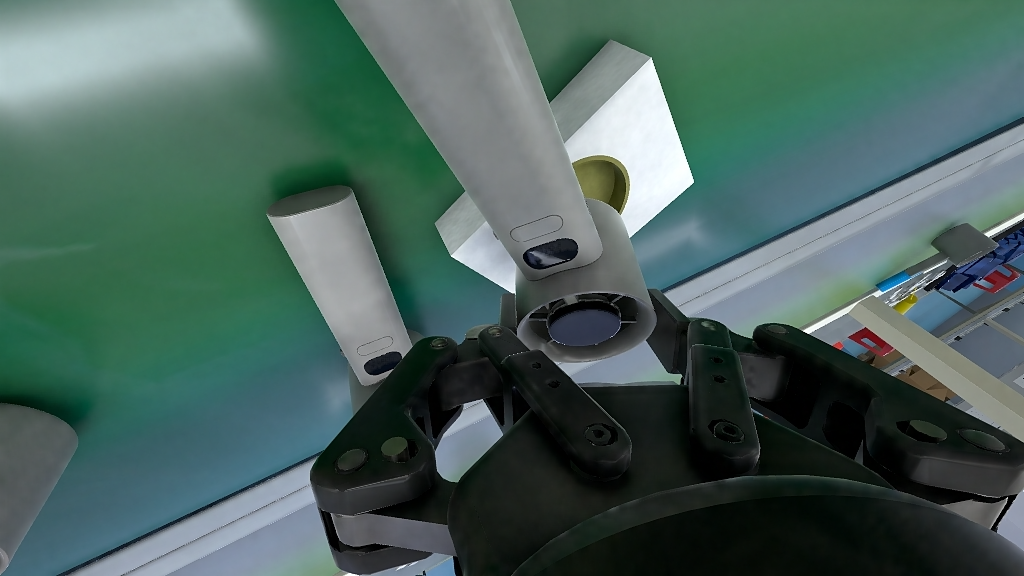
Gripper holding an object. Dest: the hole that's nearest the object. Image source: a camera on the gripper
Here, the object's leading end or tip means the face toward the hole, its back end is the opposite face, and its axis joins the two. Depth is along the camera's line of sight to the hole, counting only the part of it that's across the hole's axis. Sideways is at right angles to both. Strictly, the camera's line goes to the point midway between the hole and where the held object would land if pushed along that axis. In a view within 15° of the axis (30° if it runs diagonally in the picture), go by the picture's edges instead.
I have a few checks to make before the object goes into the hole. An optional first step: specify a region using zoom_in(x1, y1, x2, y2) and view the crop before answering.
zoom_in(450, 110, 720, 380)
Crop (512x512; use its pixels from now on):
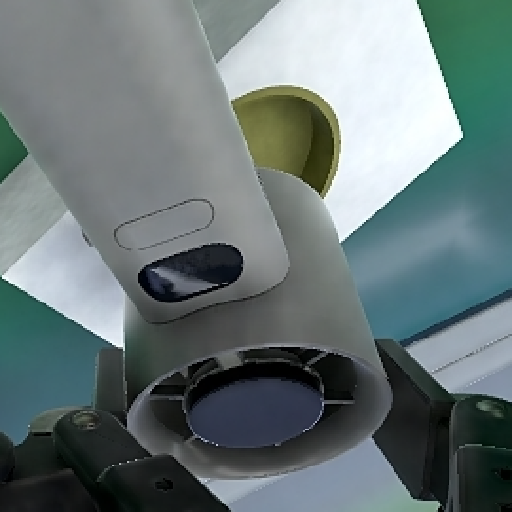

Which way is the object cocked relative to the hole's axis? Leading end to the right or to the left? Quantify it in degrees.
right, 21°
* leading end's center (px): [226, 246]
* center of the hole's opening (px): [246, 192]
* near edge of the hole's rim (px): [197, 133]
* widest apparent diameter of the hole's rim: 213 px
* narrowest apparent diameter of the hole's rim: 136 px
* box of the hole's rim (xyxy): [154, 94, 333, 273]
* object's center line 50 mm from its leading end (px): [253, 407]
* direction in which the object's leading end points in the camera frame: [-0.03, -0.79, 0.61]
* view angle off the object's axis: 46°
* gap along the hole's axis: 15 mm
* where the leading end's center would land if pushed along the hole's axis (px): [199, 215]
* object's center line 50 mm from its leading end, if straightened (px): [339, 379]
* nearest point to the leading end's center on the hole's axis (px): [275, 222]
